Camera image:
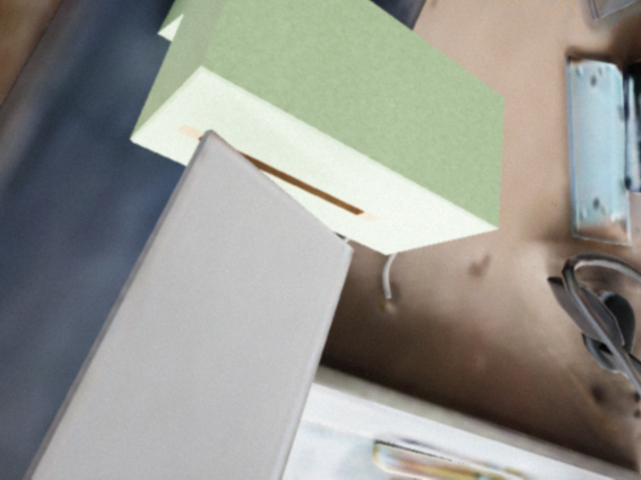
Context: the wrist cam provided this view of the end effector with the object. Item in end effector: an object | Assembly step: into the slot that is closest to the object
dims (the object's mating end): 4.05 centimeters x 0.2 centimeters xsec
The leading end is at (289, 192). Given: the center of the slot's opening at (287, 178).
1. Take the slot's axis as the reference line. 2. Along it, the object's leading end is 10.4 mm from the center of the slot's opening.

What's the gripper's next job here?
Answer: Swing the object's rear end 7 deg right, pivoting on its leading end. Twist it 14 deg counterclockwise, as seen from its rear end. Shift the object 1.0 mm left and 16.7 mm away from the camera. Then slide it straight in.
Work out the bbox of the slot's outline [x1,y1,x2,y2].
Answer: [197, 134, 365, 215]
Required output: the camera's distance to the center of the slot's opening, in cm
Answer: 11.9 cm
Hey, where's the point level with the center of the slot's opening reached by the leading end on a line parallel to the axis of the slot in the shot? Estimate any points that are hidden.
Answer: (301, 144)
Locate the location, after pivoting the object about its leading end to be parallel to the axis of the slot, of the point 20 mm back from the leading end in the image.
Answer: (262, 301)
